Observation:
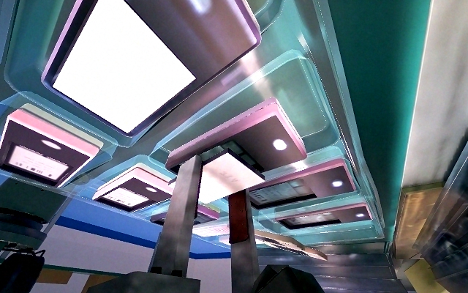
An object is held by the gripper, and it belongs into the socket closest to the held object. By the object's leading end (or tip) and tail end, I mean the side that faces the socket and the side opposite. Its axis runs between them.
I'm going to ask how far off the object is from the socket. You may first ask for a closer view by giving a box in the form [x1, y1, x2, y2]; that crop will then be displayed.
[140, 80, 300, 240]
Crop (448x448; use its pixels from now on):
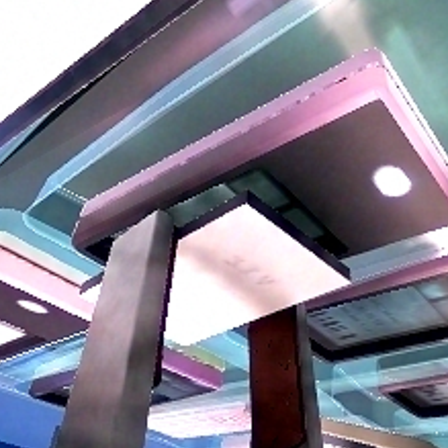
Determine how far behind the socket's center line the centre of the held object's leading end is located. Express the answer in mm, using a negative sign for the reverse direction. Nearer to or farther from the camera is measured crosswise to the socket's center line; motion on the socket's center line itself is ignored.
-0.3
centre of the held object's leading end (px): (210,275)
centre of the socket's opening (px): (213,249)
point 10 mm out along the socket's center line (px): (208,279)
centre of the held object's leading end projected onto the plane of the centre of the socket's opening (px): (214,249)
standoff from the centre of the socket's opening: 9.0 mm
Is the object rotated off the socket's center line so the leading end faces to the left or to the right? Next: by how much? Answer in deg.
0°
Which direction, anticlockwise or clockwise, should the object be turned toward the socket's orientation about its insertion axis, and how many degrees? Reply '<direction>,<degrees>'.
clockwise,5
